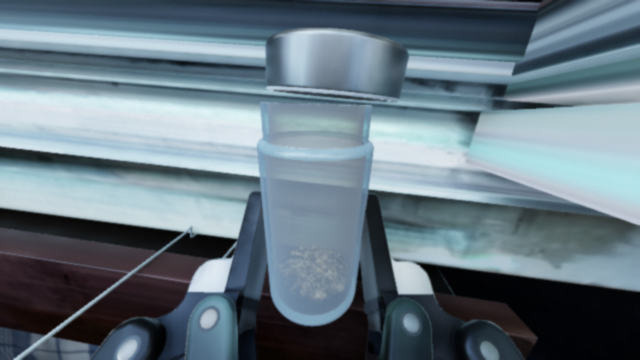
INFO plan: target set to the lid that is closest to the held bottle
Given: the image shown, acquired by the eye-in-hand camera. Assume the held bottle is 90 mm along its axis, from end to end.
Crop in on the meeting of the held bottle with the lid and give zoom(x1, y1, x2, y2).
zoom(130, 0, 480, 350)
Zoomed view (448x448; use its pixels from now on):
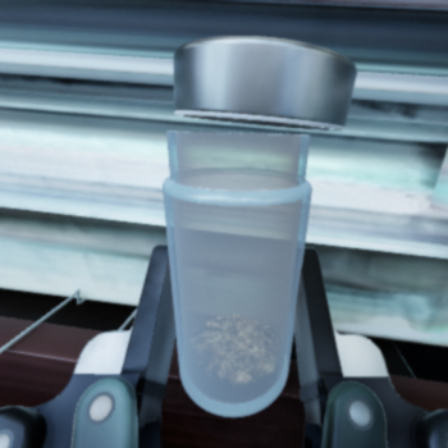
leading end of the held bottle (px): x=238, y=132
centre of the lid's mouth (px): x=258, y=122
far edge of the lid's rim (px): x=256, y=124
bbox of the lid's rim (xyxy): [181, 114, 336, 129]
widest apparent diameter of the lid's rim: 156 px
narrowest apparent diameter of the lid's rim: 6 px
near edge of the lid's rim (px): x=262, y=119
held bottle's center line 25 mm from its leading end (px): x=237, y=218
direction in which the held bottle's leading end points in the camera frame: [0.02, -0.93, -0.36]
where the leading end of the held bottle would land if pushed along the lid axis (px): x=239, y=121
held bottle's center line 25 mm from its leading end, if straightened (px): x=232, y=218
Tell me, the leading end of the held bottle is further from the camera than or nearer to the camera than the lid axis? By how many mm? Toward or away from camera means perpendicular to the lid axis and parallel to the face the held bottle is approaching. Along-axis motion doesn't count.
Hard to tell from this view: somewhere between 19.0 mm nearer and 10.0 mm further. A closer look or another angle would help.
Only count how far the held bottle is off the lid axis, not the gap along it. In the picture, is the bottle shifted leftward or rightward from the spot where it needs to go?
It's shifted leftward.
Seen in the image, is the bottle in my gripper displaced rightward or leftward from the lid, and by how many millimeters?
Leftward, 5.2 mm
